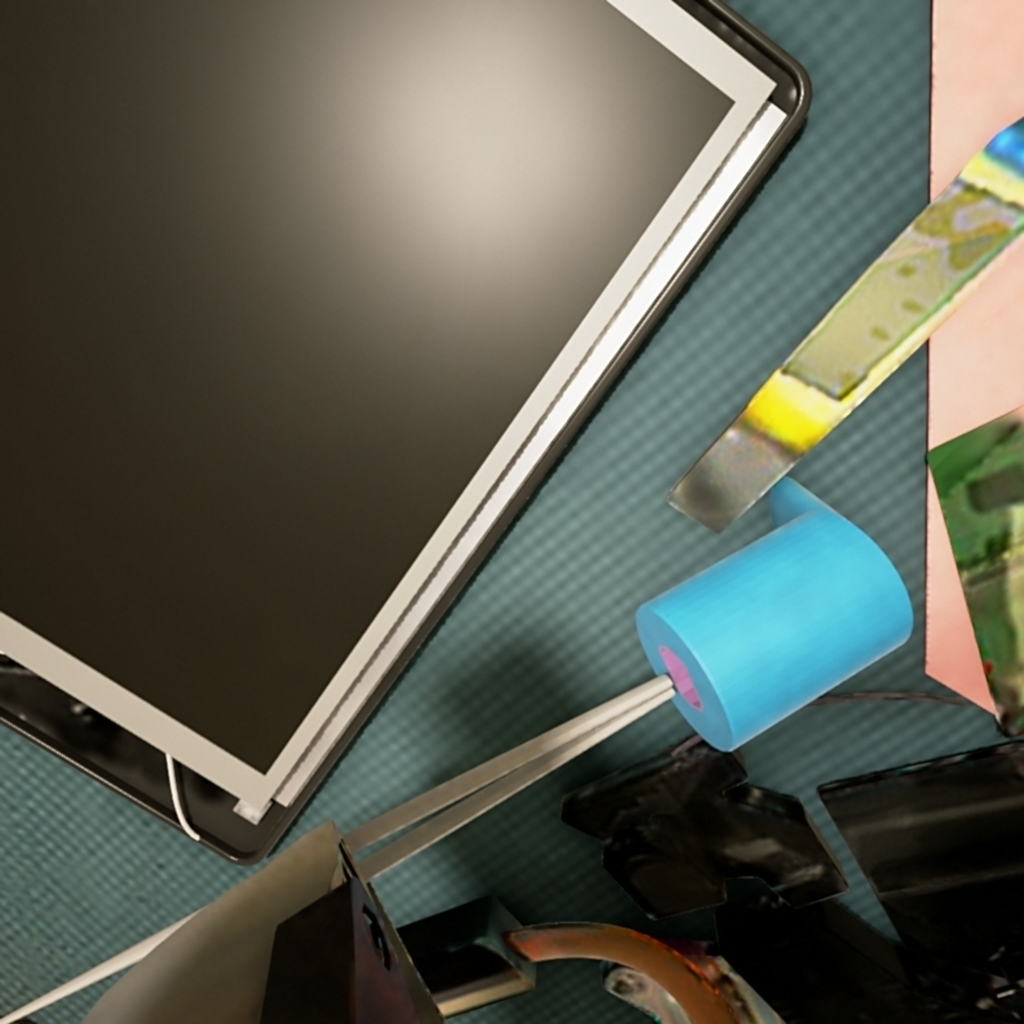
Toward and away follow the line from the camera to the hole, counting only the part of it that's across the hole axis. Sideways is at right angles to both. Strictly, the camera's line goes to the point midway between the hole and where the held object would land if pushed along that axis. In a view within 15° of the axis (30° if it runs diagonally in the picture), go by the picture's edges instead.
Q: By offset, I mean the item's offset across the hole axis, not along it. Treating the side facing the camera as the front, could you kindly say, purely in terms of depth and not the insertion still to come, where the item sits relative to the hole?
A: In front of it
